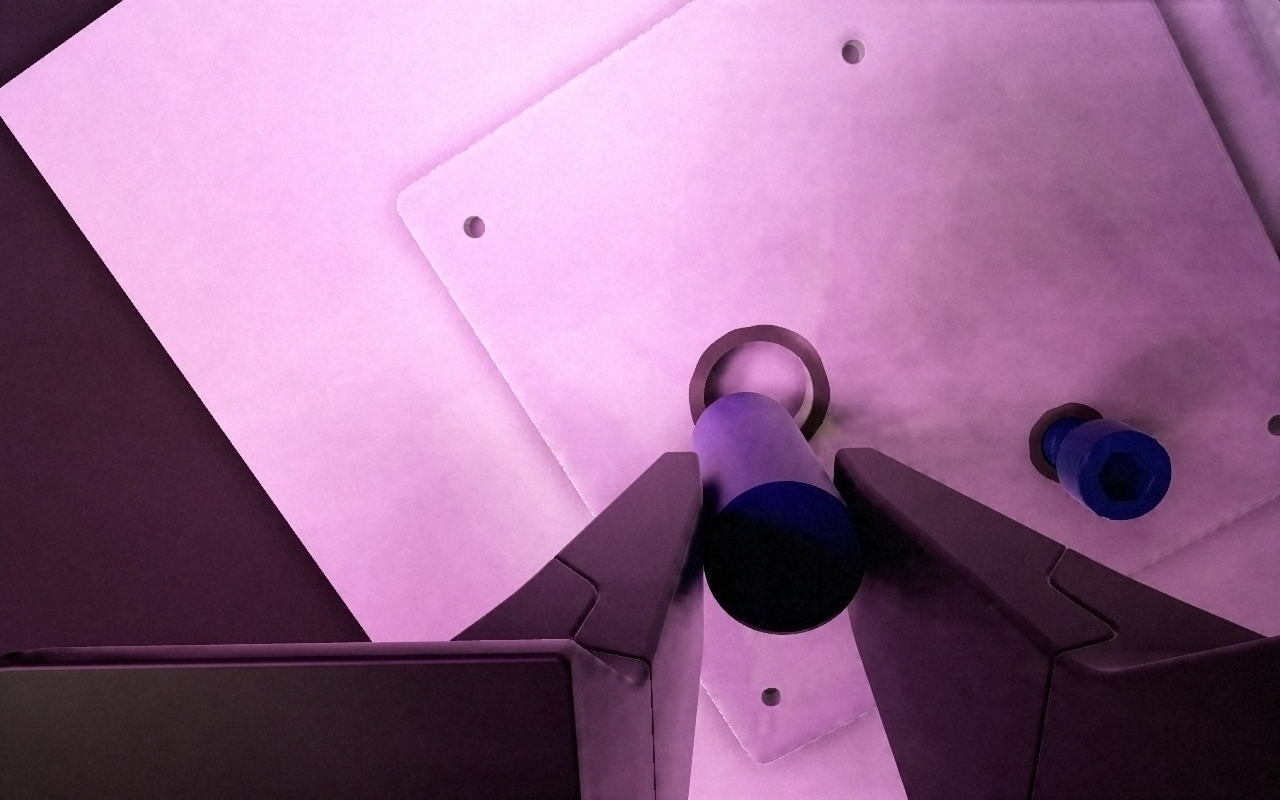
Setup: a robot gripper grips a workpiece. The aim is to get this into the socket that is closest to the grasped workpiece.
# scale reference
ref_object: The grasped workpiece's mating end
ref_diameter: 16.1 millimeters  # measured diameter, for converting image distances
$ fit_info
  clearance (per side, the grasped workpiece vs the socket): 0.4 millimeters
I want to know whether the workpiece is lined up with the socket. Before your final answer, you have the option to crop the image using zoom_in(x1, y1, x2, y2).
zoom_in(560, 250, 880, 570)
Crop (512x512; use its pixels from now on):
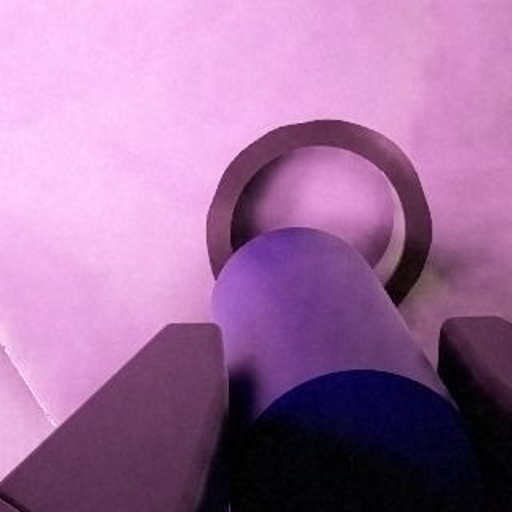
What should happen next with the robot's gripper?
Shift the workpiece 3 mm right and 6 mm up in the image. Then guide it straight in.
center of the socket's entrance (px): (318, 233)
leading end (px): (295, 310)
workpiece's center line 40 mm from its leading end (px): (345, 448)
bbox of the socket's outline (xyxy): [230, 146, 405, 317]
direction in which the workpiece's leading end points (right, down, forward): [0.02, -0.19, 0.98]
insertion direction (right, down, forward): [0.03, -0.20, 0.98]
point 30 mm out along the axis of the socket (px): (354, 307)
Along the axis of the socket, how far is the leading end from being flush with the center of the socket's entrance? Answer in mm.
Can't tell exactly when looking along the axis: about 3 to 19 mm. A side view would settle it.
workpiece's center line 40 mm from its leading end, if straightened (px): (343, 454)
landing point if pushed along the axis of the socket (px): (289, 292)
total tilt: 0.6°
